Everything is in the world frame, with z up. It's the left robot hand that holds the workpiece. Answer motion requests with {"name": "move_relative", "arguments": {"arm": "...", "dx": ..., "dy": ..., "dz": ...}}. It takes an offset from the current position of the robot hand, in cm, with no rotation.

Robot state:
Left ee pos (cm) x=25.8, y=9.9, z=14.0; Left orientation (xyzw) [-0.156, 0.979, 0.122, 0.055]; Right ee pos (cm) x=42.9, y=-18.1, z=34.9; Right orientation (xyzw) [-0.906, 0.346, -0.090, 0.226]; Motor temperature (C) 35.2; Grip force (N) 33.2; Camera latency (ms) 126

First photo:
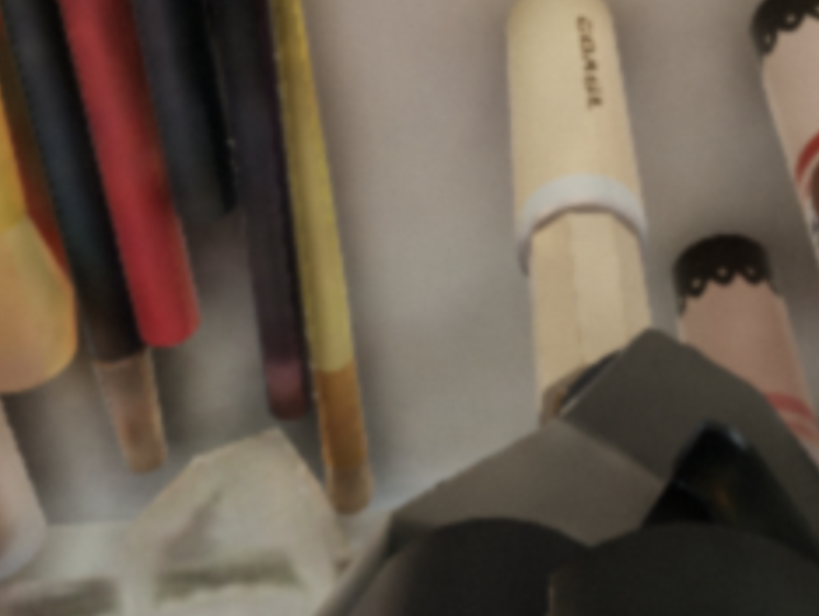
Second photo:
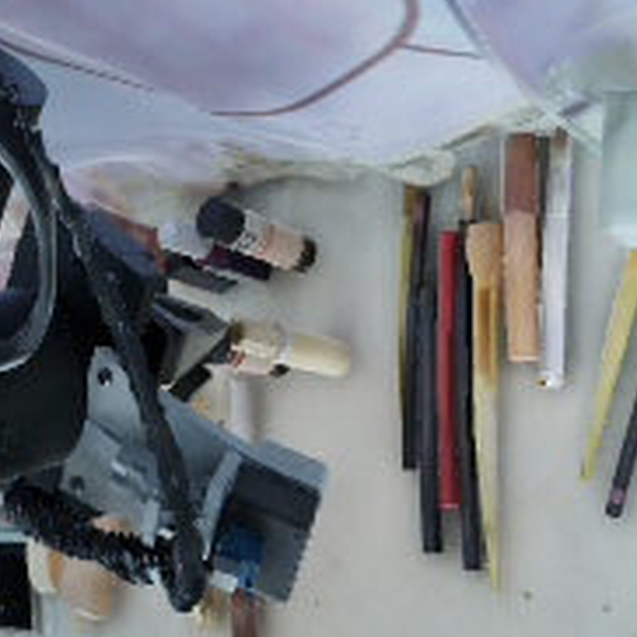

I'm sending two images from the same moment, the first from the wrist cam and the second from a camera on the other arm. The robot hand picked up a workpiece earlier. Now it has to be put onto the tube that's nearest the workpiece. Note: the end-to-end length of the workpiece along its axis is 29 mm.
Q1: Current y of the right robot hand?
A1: -18.1
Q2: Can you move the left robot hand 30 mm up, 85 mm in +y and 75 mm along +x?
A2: {"name": "move_relative", "arguments": {"arm": "left", "dx": 7.5, "dy": 8.5, "dz": 3.0}}
